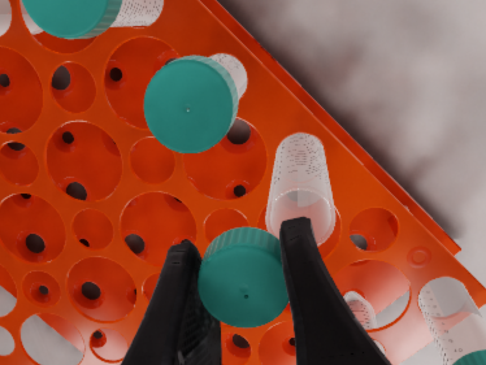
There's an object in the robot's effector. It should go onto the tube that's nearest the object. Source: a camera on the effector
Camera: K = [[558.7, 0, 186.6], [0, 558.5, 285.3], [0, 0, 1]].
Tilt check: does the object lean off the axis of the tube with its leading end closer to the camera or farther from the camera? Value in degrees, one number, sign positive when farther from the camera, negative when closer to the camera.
-1
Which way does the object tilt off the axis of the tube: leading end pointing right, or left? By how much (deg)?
Left, 1 deg
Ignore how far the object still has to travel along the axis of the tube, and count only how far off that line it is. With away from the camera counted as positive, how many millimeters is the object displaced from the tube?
10.3 mm
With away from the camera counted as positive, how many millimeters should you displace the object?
-10.3 mm
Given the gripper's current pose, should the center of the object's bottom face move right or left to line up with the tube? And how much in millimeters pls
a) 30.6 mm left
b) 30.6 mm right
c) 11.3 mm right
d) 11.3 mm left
c
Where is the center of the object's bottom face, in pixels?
(246, 268)
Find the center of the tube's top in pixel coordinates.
(300, 219)
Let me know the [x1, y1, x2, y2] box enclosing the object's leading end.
[202, 226, 292, 308]
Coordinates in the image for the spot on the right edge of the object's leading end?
(292, 273)
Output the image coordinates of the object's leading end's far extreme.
(243, 308)
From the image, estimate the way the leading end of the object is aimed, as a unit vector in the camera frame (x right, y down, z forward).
[0.16, -0.44, 0.88]
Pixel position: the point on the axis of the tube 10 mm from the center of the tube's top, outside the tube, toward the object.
(300, 233)
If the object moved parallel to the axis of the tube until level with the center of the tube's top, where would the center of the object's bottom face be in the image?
(249, 254)
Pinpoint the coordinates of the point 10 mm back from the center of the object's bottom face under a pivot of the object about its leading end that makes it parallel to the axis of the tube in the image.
(243, 287)
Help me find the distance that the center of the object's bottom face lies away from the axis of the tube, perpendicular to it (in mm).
15.3 mm
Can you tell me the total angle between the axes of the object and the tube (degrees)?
1 deg
